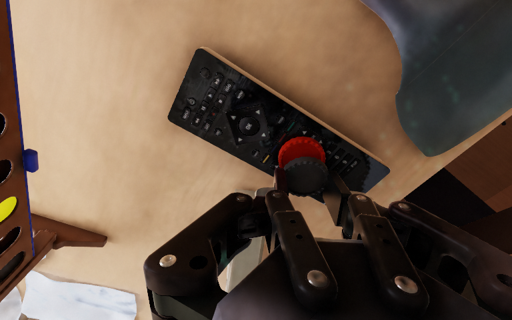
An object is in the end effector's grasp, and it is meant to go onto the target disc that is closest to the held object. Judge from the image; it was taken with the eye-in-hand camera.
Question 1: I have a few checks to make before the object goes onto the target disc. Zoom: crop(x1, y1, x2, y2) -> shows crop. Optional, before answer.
crop(240, 120, 340, 220)
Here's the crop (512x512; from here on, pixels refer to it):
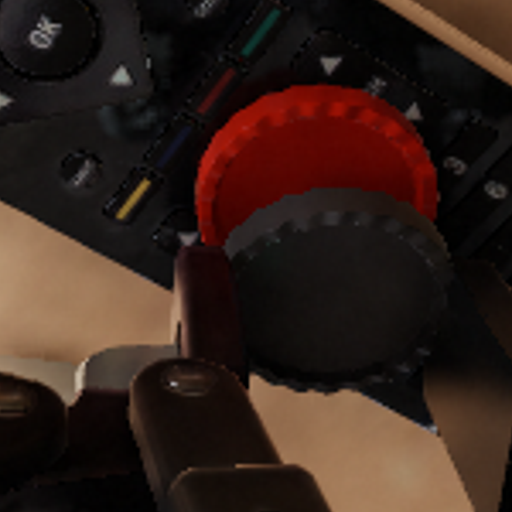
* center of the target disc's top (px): (317, 210)
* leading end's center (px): (328, 279)
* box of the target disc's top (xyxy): [197, 104, 438, 305]
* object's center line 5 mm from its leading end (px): (332, 303)
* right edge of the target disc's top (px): (439, 183)
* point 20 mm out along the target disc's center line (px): (336, 296)
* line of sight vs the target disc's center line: 33°
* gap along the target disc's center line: 3.9 mm
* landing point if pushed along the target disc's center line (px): (325, 263)
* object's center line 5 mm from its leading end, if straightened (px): (333, 301)
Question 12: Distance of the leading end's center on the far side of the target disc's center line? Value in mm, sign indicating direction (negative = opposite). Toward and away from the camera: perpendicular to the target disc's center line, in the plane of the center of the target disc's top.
9.2
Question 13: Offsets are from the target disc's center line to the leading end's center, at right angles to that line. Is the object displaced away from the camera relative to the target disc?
Yes
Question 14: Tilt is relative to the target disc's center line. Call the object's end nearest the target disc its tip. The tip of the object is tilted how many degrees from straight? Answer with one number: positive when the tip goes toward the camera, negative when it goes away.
+5°
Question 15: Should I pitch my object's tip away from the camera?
Yes.
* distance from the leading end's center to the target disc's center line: 9.2 mm
